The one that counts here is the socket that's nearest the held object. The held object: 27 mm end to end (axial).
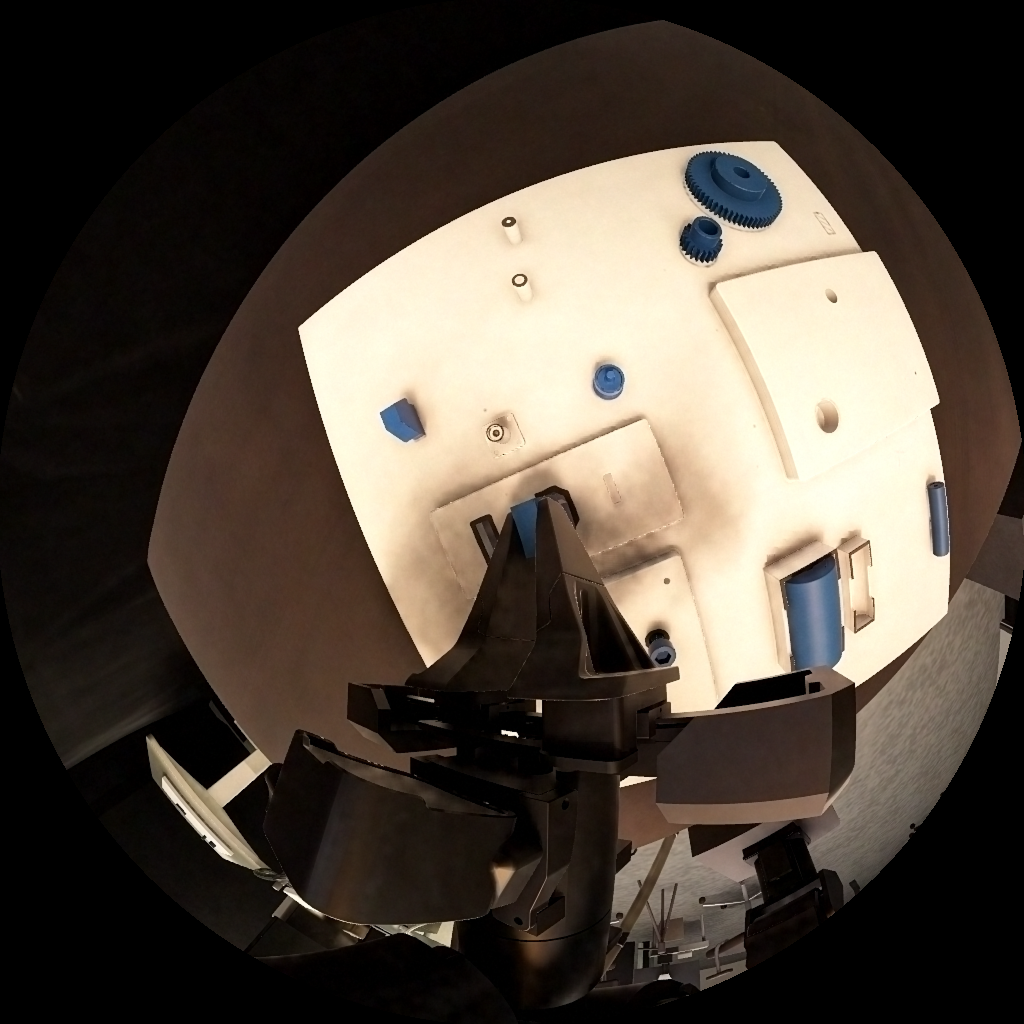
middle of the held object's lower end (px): [564, 518]
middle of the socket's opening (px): [558, 511]
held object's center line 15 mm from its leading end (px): [546, 523]
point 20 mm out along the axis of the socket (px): [554, 517]
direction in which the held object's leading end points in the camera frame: [0.60, -0.14, 0.78]
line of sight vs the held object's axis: 30 deg
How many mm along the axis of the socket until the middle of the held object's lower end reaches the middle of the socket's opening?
Hard to tell from nearly end-on: roughly 5 to 22 mm. A look from the side would help.
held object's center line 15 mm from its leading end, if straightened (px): [561, 523]
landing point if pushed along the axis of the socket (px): [565, 515]
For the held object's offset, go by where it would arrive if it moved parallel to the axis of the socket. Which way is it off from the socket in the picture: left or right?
Right
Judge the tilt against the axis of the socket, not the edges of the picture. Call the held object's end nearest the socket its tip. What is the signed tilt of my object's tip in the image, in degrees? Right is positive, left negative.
25°
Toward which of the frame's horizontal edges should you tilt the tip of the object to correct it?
Toward the bottom edge
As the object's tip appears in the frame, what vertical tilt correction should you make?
Tip tilted down
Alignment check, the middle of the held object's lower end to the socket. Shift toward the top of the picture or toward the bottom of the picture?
up
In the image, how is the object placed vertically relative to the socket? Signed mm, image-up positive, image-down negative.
-1.8 mm
